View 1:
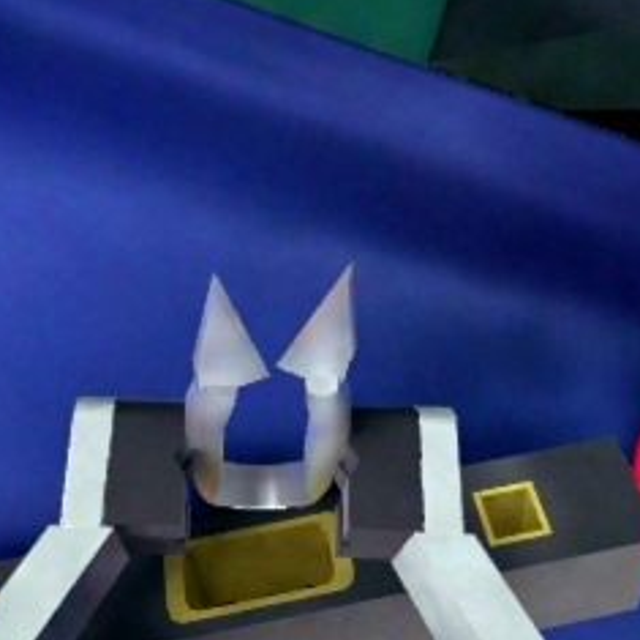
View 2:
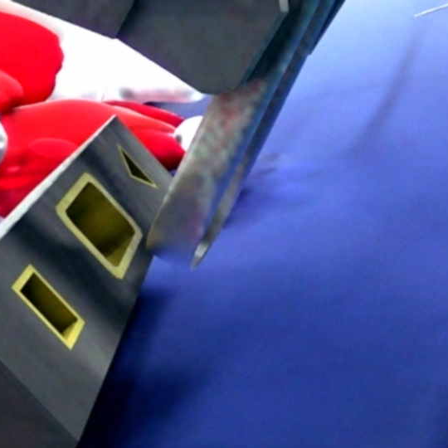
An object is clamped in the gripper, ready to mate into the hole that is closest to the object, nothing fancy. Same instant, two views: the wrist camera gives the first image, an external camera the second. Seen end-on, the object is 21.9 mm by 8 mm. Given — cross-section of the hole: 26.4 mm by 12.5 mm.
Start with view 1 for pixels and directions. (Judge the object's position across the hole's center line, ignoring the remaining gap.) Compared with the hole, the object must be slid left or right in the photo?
Left
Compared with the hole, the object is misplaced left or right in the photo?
Right
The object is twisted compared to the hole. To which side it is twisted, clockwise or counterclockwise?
Clockwise
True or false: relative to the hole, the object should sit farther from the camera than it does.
False
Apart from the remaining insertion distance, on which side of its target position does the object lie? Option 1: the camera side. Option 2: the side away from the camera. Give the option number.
2
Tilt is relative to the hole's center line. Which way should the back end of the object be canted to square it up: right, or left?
It should be canted left.
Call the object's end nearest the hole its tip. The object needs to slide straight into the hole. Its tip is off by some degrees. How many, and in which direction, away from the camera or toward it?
24 degrees, away from the camera.
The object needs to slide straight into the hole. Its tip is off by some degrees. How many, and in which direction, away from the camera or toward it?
24 degrees, away from the camera.
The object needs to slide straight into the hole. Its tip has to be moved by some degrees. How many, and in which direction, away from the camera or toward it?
24 degrees, toward the camera.
